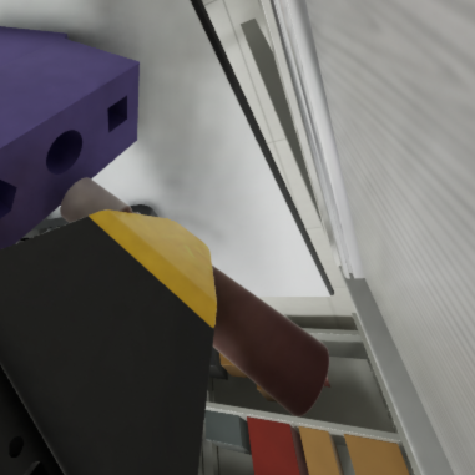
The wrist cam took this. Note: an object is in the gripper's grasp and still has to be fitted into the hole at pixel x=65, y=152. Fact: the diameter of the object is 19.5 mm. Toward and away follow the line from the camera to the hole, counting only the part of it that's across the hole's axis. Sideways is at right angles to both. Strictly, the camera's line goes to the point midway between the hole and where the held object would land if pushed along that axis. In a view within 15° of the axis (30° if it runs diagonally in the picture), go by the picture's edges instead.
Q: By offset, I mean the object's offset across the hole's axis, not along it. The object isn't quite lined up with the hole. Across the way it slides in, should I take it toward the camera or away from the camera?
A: toward

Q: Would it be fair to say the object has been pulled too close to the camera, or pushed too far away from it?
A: pushed

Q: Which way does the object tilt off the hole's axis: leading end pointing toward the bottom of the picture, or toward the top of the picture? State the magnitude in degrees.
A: 1° up

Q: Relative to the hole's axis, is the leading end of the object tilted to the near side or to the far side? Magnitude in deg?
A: 4° to the near side

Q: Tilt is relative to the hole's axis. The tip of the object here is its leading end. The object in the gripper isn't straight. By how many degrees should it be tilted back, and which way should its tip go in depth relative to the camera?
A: 4°, tip away from the camera

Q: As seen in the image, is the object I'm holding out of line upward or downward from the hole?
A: downward

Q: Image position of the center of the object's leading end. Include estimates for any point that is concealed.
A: [75, 196]

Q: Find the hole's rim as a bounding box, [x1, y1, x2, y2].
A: [46, 130, 82, 174]

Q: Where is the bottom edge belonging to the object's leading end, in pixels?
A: [62, 216]

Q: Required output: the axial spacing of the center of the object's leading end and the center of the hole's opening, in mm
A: 9.0

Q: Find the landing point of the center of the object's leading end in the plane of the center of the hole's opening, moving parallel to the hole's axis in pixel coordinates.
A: [61, 186]

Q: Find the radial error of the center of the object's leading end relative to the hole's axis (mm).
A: 17.3

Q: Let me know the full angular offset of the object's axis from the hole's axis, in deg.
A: 4
